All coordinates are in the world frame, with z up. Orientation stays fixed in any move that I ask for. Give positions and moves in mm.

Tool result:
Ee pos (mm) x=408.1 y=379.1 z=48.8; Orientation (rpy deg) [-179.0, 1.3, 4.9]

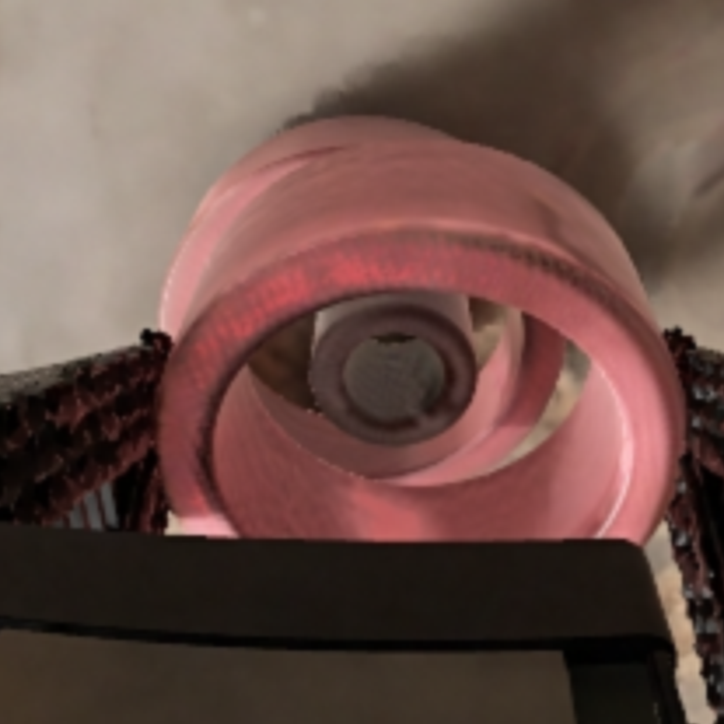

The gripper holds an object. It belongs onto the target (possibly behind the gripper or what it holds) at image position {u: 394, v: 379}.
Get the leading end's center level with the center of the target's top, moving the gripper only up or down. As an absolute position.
x=408.1 y=379.1 z=40.7
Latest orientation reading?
[-179.0, 1.3, 4.9]
